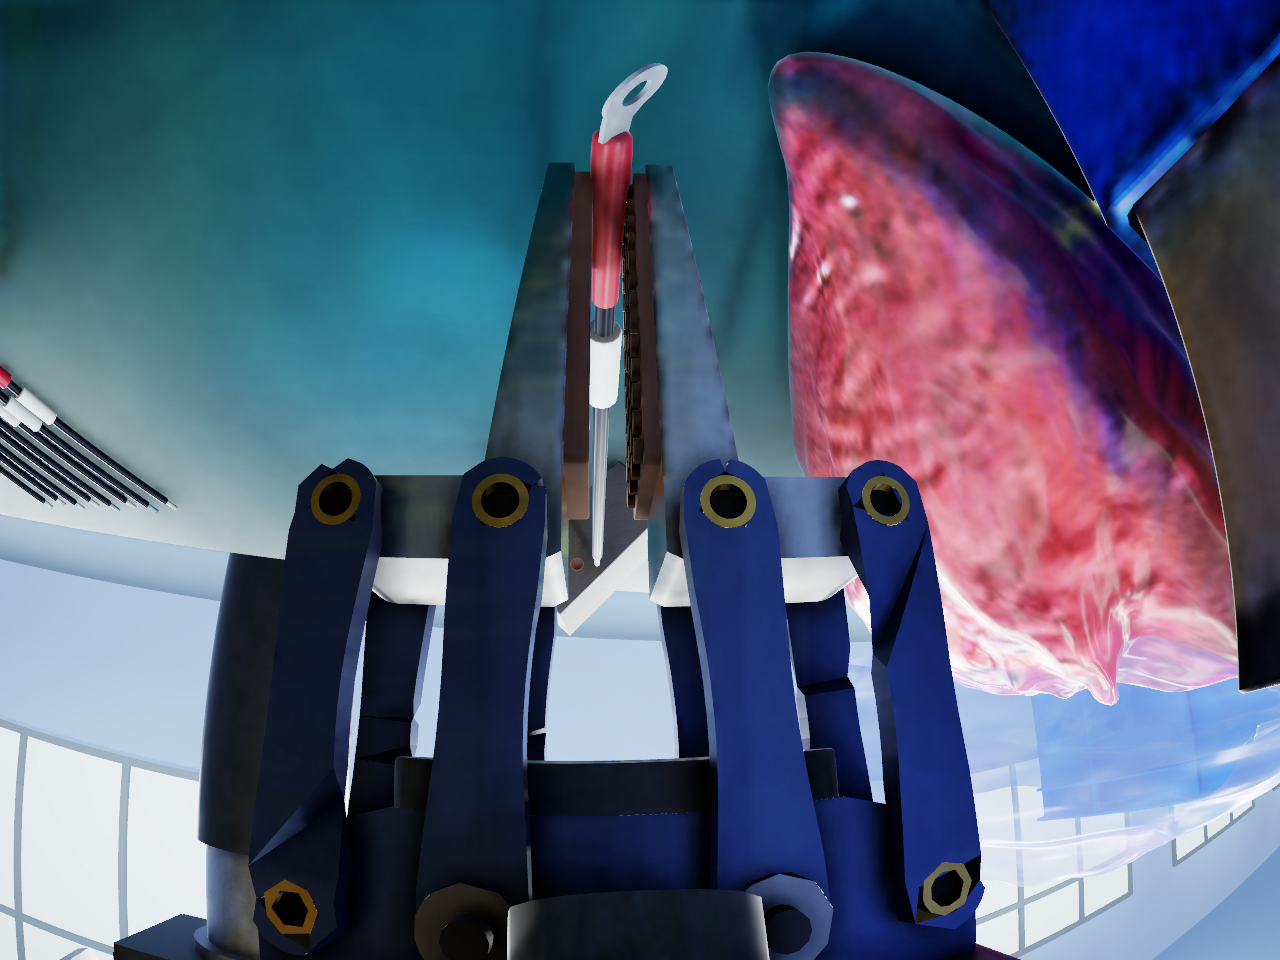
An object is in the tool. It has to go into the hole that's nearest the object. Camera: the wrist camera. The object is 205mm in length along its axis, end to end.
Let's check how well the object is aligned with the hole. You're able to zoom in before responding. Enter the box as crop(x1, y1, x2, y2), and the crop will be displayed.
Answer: crop(530, 510, 630, 610)
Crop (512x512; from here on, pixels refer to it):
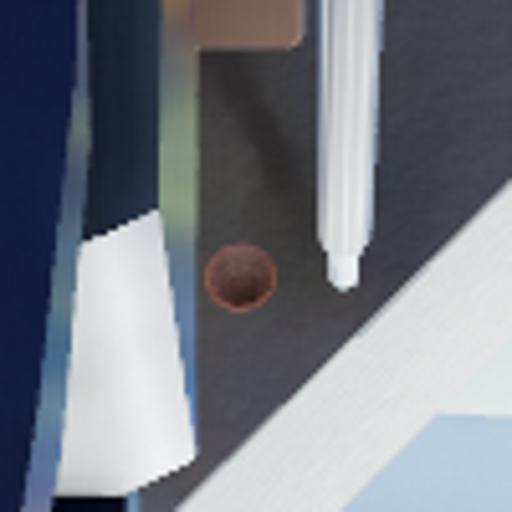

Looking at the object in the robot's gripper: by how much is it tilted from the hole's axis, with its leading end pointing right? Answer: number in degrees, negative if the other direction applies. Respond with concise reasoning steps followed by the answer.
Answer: Leading end at (343, 274)
50 mm back along its center line: (349, 19)
If it were straight, that would be at (298, 20)
The difference has a component of 49.8 px right
At about 15.3 px/mm, that's 49.8 / 15.3 = 3.3 mm
Its tail end leans asin(3.3 / 50) = 4° that way, so its leading end points left
Answer: -4

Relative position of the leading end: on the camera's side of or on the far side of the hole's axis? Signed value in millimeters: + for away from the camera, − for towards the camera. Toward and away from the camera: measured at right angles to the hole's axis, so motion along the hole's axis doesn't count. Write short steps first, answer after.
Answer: Leading end at (343, 274), hole at (240, 276)
Gap along the axis ≈ 1.7 mm
Pushed straight in, it lands at (344, 281)
Its miss has a component of 27.2 px towards the camera
Scale that way ≈ 11.76 px/mm
Offset = 27.2 / 11.76 = 2.3 mm
Answer: -2.3
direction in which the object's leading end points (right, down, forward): [-0.07, 0.45, 0.89]
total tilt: 4°
